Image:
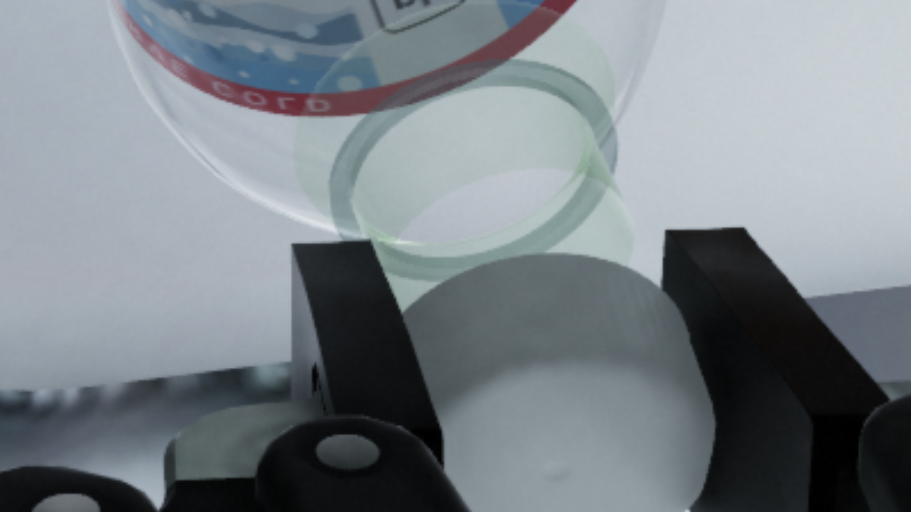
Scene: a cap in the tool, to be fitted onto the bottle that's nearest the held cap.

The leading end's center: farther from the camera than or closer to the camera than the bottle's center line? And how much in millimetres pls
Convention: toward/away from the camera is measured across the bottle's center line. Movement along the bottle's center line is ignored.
closer, 2.1 mm

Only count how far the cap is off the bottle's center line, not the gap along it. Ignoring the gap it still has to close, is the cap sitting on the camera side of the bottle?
Yes

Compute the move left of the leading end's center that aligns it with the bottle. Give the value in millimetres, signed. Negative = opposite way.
-1.6

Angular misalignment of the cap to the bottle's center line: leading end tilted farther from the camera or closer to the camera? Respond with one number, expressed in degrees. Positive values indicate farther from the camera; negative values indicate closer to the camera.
6.5
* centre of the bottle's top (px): [475, 181]
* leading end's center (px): [528, 374]
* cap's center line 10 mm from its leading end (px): [552, 462]
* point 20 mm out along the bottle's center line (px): [535, 337]
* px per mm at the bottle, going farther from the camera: 7.1
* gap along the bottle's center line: 25.1 mm
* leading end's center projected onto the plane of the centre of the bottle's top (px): [454, 173]
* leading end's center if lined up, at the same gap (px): [552, 381]
